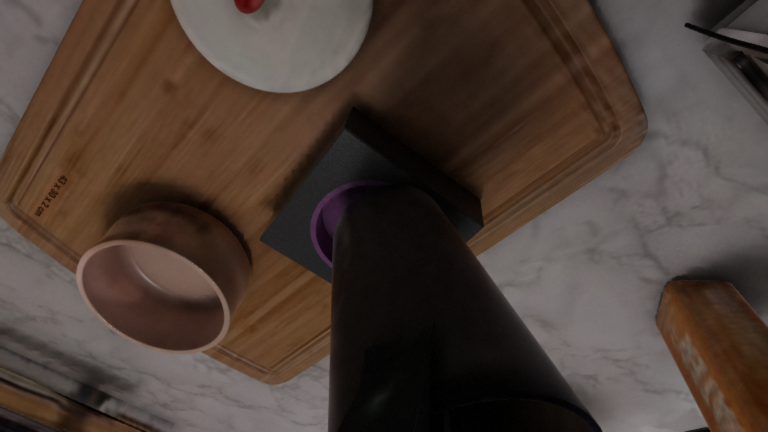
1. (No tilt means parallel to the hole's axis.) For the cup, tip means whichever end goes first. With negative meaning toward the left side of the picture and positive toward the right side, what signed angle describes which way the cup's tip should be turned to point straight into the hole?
+12°

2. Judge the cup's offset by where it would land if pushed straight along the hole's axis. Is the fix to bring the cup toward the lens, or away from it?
Away from the lens, 9.1 mm.

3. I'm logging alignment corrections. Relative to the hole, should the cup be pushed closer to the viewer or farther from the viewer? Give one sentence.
It should be pushed farther from the viewer.

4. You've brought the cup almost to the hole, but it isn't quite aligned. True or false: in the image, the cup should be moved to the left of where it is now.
True

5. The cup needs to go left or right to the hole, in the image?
Left

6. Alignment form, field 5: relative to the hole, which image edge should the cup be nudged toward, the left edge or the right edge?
Left edge

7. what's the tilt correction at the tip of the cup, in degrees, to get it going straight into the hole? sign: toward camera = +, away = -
+9°
